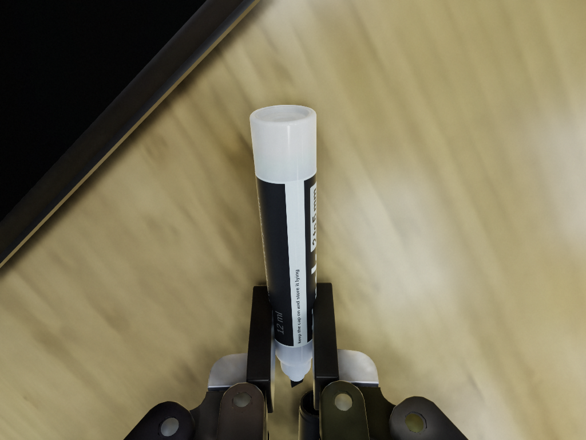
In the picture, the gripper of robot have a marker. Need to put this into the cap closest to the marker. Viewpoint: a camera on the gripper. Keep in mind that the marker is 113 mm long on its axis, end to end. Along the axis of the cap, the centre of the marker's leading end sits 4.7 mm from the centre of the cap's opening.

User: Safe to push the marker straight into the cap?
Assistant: No. Tilt the marker's rear end 11° away from the camera, pivoting on its leading end. Move the marker 9.3 mm right and 4.9 mm towards the camera. Then push it straight in.
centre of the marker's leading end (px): (294, 385)
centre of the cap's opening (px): (318, 402)
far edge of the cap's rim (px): (317, 390)
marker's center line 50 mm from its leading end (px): (289, 294)
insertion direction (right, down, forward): [0.05, 0.94, 0.34]
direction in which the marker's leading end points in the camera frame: [0.04, 0.86, 0.51]
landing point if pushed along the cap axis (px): (295, 394)
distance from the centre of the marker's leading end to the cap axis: 10.5 mm
